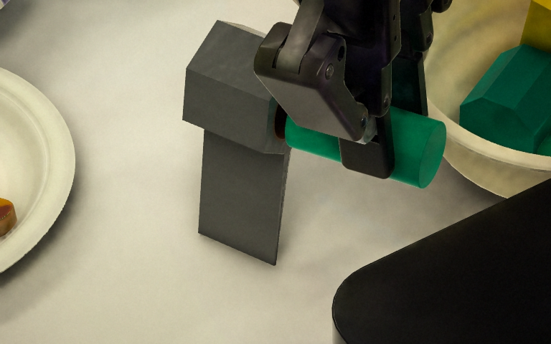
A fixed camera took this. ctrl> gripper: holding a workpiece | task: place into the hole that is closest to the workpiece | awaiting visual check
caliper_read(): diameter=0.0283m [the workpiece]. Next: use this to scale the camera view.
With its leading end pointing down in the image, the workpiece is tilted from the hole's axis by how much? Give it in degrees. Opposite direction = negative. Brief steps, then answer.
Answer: Leading end at (299, 114)
50 mm back along its center line: (411, 148)
If it were straight, that would be at (407, 156)
The difference has a component of 9.1 px up in the image
At about 2.49 px/mm, that's 9.1 / 2.49 = 3.7 mm
Its tail end leans asin(3.7 / 50) = 4° that way, so its leading end points down in the image
Answer: +4
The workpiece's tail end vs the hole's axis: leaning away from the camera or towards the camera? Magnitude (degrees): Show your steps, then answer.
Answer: If it were straight, the workpiece would be seen about 68° from end-on
It's seen about 69° from end-on
Its tail end leans 69 - 68 = 1° away from the camera, so its leading end points towards the camera
Answer: Away, 1°
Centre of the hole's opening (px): (293, 104)
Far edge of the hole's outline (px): (306, 109)
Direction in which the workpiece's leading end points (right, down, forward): [-0.89, -0.29, 0.36]
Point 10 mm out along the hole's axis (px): (314, 112)
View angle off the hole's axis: 67°
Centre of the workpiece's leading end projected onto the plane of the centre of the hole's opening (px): (291, 110)
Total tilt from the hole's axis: 4°
